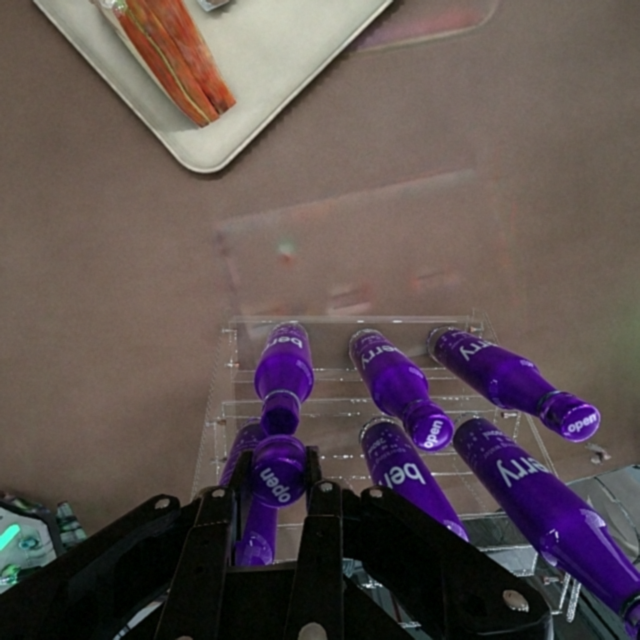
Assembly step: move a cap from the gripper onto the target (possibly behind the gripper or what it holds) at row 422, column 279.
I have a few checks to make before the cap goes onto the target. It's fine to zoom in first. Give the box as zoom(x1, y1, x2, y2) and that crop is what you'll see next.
zoom(210, 380, 330, 500)
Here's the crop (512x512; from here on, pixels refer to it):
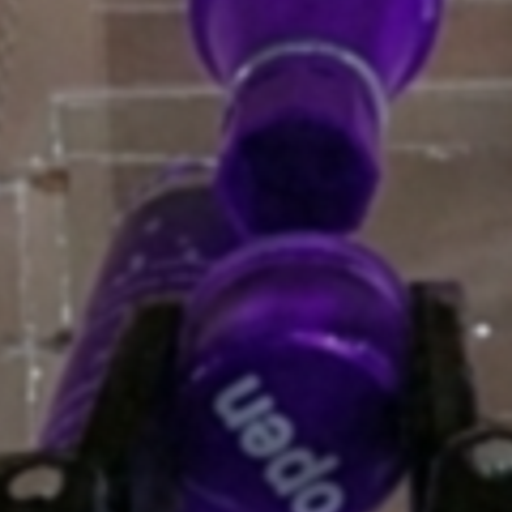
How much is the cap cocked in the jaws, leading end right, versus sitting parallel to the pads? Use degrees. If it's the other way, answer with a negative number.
1
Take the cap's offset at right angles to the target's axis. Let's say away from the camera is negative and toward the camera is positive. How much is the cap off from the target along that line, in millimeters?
-4 mm
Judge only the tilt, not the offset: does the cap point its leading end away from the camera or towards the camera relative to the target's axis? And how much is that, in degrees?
1° away
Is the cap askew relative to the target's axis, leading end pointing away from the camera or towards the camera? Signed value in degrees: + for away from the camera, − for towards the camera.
1
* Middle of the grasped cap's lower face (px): [300, 339]
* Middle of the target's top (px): [297, 181]
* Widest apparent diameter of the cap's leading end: 240 px
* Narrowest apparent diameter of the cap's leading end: 211 px
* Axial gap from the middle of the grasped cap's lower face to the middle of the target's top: 28 mm
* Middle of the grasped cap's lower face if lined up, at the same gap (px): [283, 309]
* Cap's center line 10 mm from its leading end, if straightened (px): [295, 398]
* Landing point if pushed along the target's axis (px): [311, 207]
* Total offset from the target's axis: 5 mm
